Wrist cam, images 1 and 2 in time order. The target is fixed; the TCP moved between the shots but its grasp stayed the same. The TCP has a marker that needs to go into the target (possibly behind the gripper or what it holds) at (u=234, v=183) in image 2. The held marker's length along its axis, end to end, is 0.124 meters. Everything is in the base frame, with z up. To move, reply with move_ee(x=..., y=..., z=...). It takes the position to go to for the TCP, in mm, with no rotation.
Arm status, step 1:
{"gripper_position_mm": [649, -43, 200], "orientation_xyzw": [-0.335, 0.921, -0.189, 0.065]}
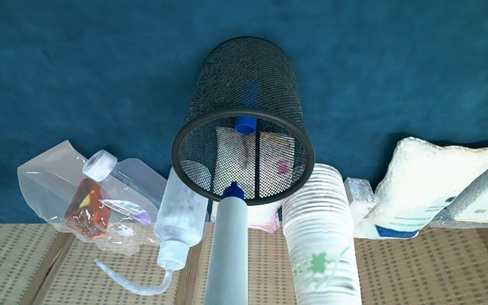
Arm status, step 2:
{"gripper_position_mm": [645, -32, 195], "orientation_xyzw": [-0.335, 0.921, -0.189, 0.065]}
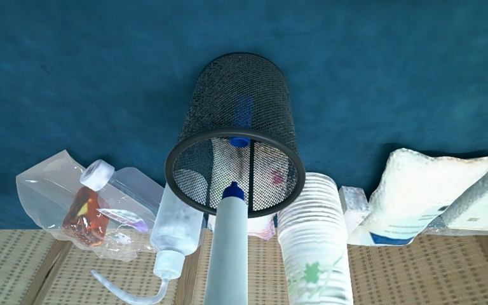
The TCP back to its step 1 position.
move_ee(x=649, y=-43, z=200)
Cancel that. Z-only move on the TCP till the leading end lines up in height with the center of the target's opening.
move_ee(x=645, y=-32, z=192)
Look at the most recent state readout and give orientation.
[-0.335, 0.921, -0.189, 0.065]
